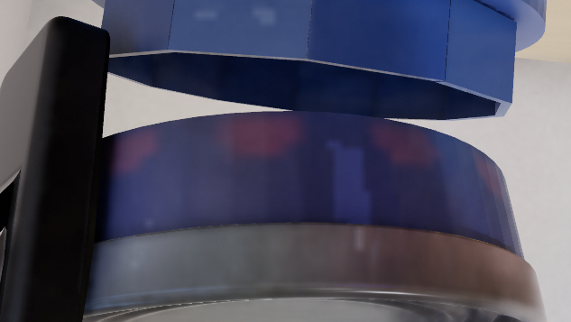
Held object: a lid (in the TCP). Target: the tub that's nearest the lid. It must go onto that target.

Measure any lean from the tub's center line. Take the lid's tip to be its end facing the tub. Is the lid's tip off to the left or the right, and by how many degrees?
The left, 9°
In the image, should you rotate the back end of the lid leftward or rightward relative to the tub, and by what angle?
Leftward, 9°
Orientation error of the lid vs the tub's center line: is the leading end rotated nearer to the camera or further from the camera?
Further
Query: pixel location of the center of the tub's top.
[297, 94]
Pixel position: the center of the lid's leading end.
[266, 219]
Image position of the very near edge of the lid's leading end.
[253, 110]
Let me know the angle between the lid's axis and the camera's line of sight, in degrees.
71
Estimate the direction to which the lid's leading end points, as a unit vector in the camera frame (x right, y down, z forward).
[-0.03, -0.84, 0.53]
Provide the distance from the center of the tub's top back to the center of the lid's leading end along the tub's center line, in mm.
20.3
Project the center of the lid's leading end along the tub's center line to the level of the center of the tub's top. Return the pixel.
[281, 92]
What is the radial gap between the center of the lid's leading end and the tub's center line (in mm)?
2.7
